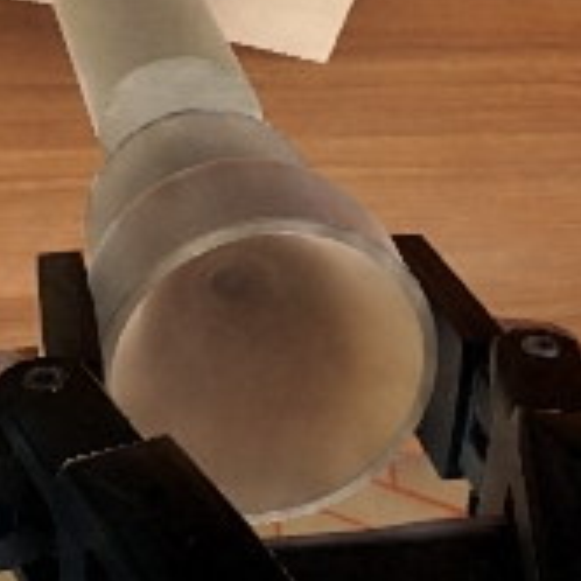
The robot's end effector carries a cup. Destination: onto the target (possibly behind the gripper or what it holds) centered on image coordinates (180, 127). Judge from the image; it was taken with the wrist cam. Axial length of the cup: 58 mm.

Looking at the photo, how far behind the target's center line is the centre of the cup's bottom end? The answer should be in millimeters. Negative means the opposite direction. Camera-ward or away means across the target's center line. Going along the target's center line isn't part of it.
4

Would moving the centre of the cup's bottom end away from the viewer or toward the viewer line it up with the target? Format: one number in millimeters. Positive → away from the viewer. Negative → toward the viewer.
-4

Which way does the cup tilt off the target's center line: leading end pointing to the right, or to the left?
left

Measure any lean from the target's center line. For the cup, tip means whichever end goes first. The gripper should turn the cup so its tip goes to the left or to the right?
So the tip goes to the right.

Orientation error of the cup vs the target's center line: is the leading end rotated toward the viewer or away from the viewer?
away
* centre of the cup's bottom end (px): (201, 217)
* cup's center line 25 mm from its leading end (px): (227, 277)
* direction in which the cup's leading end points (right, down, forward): [-0.03, -0.47, 0.88]
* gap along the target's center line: 22 mm
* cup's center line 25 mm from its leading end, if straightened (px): (215, 319)
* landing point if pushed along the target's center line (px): (191, 141)
